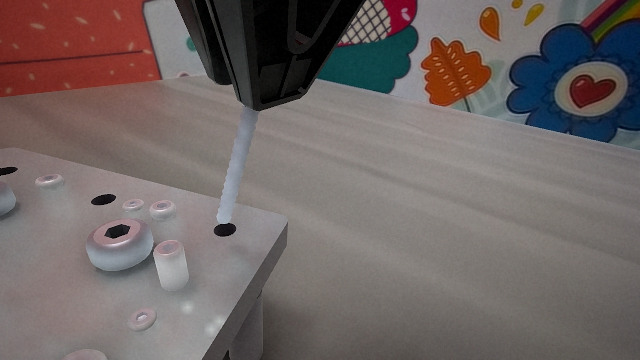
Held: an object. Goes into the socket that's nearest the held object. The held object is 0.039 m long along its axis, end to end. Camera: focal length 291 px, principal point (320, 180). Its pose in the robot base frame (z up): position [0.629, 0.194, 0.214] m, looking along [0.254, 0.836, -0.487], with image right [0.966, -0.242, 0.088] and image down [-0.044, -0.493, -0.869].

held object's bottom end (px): (223, 219)
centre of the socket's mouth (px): (225, 229)
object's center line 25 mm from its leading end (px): (246, 128)
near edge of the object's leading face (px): (223, 224)
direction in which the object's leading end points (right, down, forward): [-0.35, 0.80, 0.50]
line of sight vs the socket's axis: 51°
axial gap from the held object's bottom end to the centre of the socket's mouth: 8.3 mm
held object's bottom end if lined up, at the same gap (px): (222, 204)
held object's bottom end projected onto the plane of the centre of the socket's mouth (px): (225, 245)
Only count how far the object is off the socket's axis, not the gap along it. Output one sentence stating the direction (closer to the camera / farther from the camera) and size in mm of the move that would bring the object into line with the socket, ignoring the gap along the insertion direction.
Move it 6.5 mm farther from the camera.
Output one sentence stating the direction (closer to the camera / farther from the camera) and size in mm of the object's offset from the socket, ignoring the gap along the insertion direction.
The object is 6.5 mm closer to the camera.
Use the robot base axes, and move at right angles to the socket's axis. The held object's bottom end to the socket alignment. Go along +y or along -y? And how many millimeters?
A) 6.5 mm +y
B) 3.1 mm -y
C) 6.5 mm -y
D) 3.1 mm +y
A
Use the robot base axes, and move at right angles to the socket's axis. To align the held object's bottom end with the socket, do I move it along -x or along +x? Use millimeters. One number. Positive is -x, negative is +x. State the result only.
0.3
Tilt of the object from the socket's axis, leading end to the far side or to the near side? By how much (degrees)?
far side, 7°
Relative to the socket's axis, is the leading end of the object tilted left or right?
left
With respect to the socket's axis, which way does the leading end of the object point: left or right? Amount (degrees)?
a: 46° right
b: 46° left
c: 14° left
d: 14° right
c
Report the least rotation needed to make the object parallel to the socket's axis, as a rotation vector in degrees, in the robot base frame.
[-6, -14, 0]
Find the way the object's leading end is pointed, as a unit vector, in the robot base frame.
[-0.25, 0.11, -0.96]
